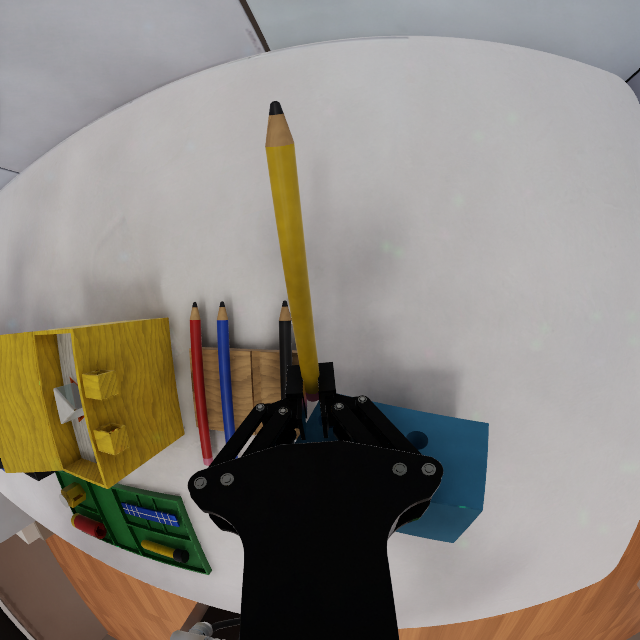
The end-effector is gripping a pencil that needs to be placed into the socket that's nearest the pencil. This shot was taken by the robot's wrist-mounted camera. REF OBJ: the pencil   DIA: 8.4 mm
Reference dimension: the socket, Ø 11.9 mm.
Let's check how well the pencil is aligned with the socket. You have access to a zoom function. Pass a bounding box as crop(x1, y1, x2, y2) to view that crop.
crop(260, 330, 360, 430)
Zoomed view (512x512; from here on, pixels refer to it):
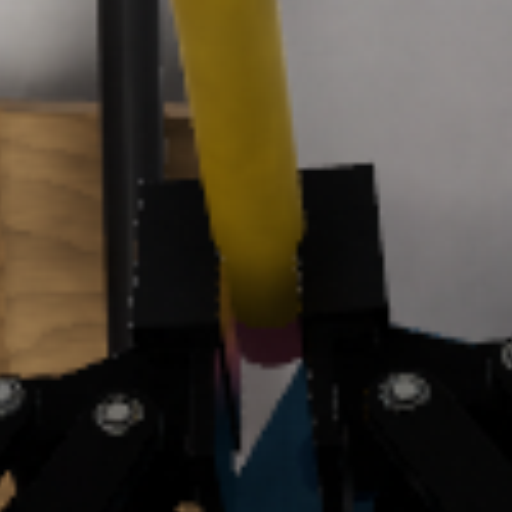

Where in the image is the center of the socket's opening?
(352, 458)

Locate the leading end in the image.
(274, 335)

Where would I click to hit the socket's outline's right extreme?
(409, 451)

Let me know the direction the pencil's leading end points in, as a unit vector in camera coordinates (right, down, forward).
[0.07, 0.75, 0.65]

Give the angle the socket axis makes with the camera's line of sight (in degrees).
39°

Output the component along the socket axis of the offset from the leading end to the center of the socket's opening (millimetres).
16.9 mm

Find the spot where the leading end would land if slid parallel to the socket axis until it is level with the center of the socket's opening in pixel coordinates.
(289, 443)

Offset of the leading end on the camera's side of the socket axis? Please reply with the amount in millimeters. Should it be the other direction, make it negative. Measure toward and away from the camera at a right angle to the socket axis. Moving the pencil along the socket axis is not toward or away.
-3.2

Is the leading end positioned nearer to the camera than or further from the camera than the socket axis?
Further

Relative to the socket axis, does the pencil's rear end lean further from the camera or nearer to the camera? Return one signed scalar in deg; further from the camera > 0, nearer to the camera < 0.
-8

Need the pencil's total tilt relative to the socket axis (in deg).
8°
